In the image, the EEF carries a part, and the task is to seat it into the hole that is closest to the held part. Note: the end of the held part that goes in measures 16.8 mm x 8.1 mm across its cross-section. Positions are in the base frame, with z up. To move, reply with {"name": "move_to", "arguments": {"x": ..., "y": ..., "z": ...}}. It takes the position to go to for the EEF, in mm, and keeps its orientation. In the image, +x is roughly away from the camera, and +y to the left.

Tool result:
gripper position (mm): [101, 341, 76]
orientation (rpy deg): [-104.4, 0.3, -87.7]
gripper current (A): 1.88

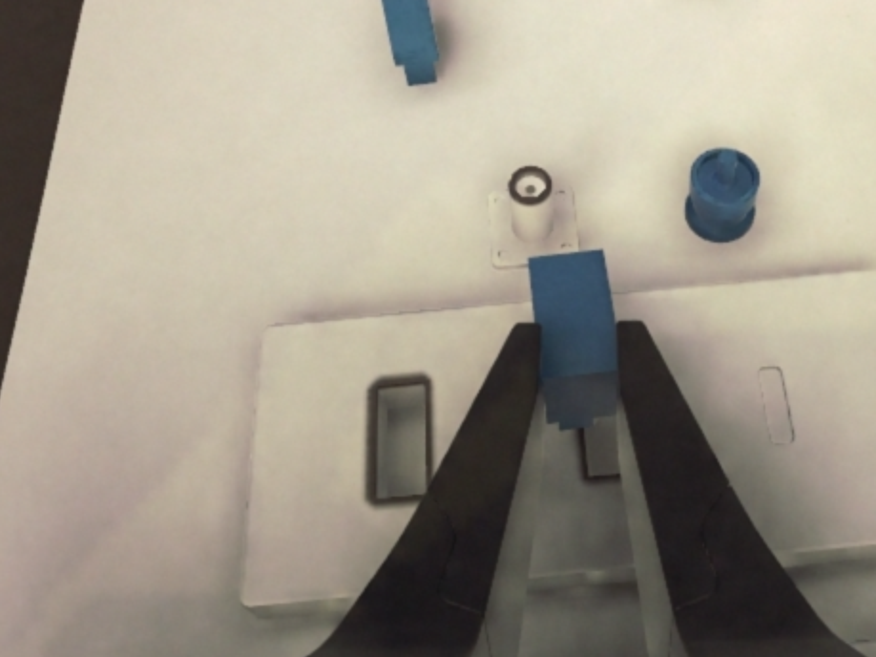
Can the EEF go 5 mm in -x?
{"name": "move_to", "arguments": {"x": 96, "y": 341, "z": 76}}
